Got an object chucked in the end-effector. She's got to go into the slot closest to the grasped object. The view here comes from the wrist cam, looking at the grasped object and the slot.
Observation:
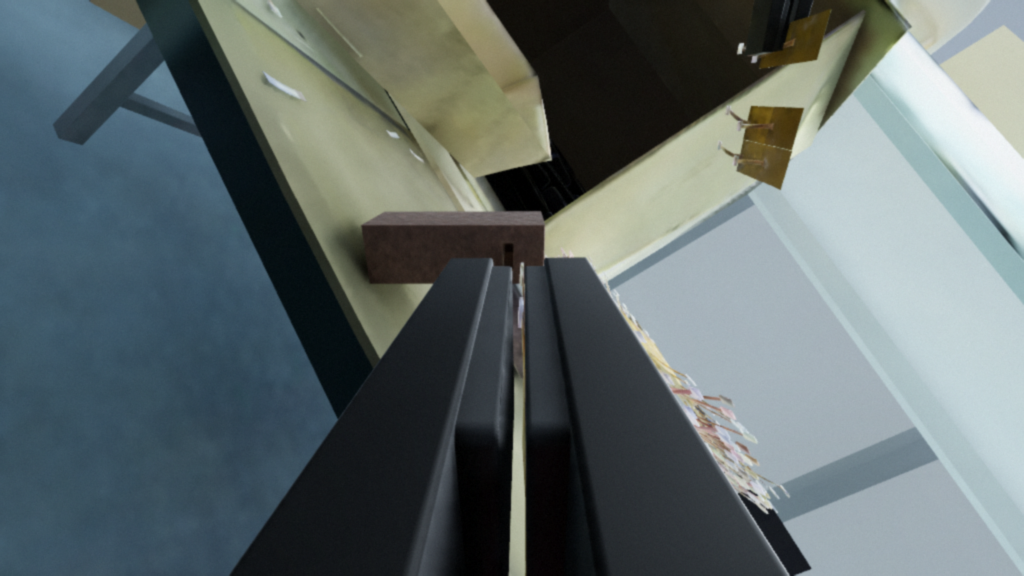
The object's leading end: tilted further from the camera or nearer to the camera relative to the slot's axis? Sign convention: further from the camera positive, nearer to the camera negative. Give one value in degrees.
1.3
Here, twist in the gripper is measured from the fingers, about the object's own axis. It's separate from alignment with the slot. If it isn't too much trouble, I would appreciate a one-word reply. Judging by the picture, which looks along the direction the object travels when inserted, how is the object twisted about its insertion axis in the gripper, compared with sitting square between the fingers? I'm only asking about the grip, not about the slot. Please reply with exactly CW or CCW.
CW
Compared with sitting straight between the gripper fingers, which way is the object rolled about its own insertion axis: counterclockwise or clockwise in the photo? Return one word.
clockwise
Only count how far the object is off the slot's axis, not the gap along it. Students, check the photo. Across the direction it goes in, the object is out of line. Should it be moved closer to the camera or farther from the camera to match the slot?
Closer
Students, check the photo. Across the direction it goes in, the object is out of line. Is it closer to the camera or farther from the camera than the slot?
Farther
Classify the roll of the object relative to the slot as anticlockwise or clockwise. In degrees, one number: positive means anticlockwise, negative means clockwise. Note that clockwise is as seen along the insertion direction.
-4.3
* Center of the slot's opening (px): [508, 256]
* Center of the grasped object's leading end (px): [521, 271]
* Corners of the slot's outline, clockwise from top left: [502, 243], [513, 243], [513, 269], [502, 269]
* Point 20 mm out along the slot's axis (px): [506, 274]
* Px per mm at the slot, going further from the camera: 2.6
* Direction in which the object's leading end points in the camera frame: [0.01, -0.34, 0.94]
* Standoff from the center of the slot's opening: 2.3 mm
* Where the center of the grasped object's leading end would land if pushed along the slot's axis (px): [521, 269]
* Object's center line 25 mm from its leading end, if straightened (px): [522, 297]
